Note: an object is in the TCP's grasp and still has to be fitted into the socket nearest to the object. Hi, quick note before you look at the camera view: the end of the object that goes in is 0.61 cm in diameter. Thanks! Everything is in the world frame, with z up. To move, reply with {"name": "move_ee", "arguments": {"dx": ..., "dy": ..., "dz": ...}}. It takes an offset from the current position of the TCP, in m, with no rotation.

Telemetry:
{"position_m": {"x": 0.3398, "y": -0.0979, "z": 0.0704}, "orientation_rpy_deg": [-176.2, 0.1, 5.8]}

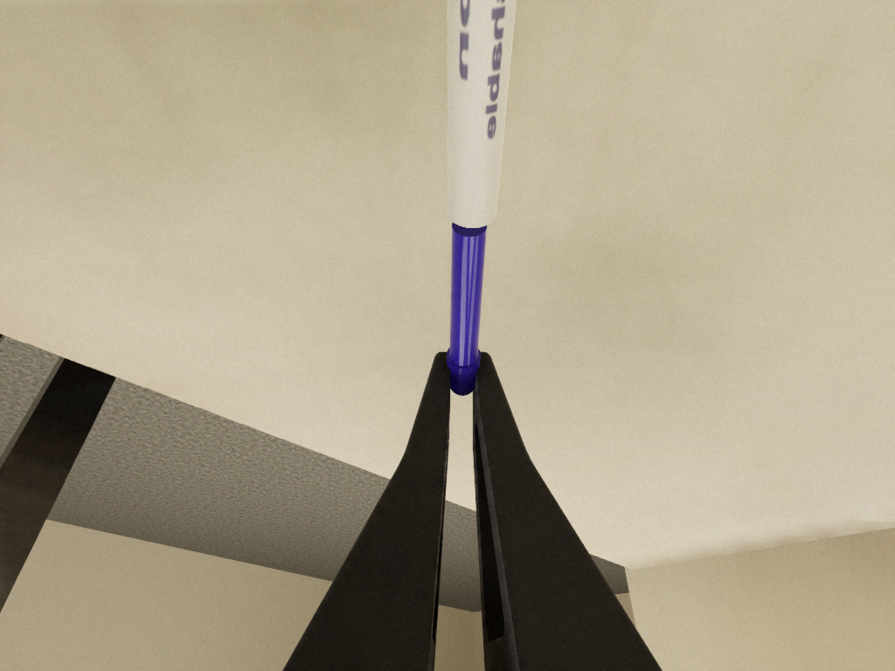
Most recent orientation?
[-176.2, 0.1, 5.8]
